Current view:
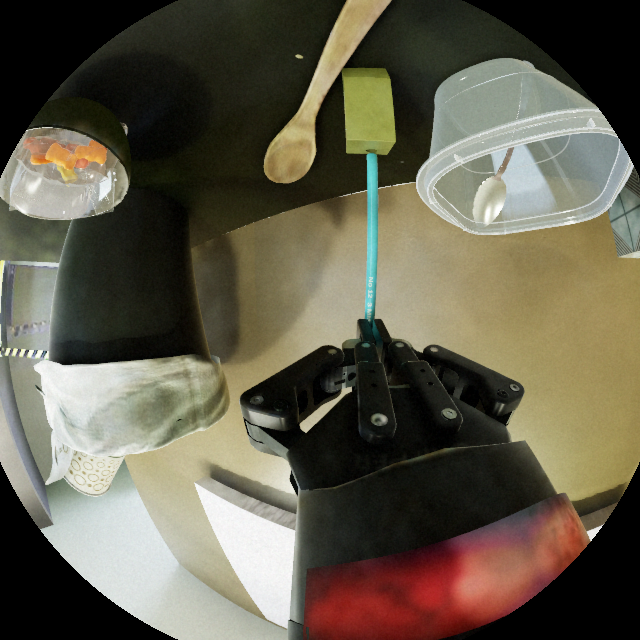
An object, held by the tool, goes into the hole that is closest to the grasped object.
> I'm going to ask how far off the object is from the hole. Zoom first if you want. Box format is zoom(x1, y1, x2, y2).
zoom(330, 130, 430, 230)
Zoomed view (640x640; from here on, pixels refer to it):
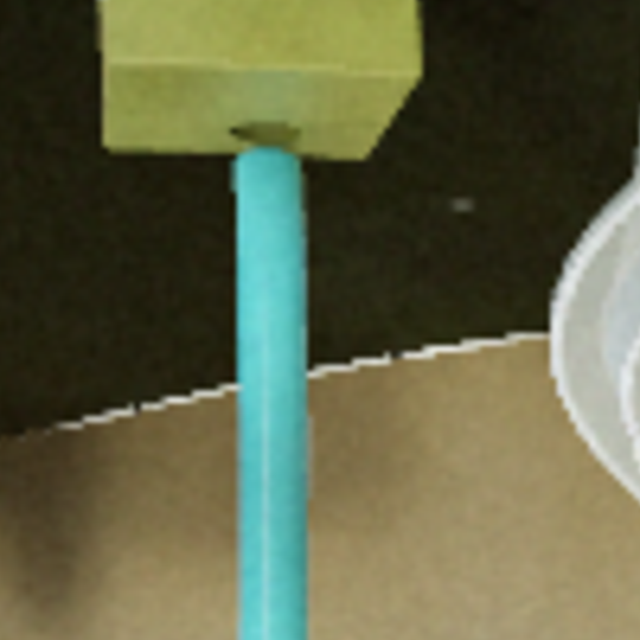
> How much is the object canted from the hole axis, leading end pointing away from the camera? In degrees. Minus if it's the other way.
9
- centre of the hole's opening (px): (265, 132)
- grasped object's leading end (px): (267, 157)
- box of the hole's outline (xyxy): [229, 122, 302, 142]
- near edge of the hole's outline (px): (265, 122)
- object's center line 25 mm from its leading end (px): (273, 361)
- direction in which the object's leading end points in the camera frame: [0.01, -0.97, -0.25]
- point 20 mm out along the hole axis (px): (271, 302)
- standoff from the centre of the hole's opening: 2.2 mm
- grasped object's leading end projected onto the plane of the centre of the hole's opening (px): (267, 138)
